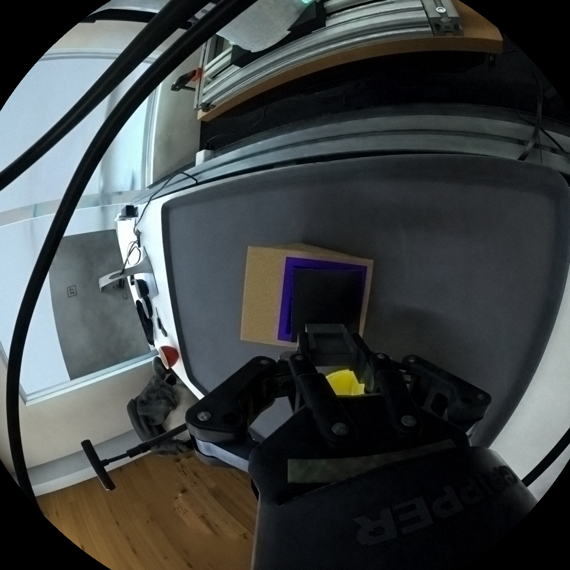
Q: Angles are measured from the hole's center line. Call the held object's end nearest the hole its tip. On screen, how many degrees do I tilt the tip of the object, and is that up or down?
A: 4°, down
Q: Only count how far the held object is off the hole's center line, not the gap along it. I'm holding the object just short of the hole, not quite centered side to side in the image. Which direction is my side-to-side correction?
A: Leftward.
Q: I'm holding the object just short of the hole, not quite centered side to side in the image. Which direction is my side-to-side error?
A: Rightward.
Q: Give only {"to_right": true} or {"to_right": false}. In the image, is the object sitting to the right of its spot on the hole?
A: {"to_right": true}
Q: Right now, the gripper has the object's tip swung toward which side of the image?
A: Left
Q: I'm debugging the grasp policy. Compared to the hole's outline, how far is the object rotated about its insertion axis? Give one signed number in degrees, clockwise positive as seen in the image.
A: -5°
